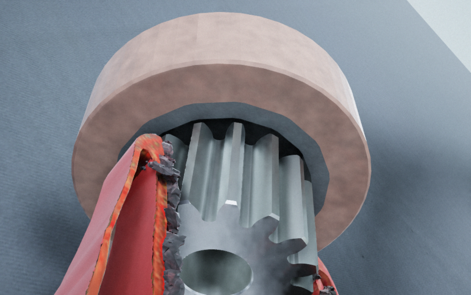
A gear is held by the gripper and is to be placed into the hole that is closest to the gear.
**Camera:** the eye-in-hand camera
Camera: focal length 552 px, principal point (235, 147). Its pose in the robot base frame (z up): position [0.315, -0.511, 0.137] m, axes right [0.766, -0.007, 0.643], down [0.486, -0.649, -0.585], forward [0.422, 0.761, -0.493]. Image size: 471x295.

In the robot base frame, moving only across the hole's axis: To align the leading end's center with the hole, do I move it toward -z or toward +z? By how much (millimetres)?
2.9 mm -z
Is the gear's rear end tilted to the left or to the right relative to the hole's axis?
Left
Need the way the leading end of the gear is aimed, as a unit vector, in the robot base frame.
[0.07, 1.00, 0.01]
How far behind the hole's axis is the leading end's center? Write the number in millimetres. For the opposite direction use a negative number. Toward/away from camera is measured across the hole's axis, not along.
-3.3
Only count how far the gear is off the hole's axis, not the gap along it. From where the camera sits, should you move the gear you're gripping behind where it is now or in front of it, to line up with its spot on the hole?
Behind
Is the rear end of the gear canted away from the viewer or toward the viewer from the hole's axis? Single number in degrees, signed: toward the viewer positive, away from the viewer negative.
2
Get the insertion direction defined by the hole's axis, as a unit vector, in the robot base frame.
[0.00, 1.00, 0.00]
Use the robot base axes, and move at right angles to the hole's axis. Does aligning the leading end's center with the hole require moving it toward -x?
No
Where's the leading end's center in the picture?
(223, 191)
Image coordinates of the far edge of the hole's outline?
(221, 246)
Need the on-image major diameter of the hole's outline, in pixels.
179
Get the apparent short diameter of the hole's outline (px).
128
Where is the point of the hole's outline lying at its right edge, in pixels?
(310, 189)
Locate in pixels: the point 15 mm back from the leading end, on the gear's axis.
(218, 237)
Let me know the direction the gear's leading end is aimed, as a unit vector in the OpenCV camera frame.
[0.05, -0.62, 0.78]
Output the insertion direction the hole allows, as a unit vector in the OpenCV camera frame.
[-0.01, -0.65, 0.76]
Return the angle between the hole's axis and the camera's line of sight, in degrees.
45
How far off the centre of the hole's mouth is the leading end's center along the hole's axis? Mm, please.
4.2 mm
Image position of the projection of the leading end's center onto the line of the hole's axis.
(221, 200)
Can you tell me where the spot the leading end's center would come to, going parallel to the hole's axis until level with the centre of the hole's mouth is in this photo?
(223, 179)
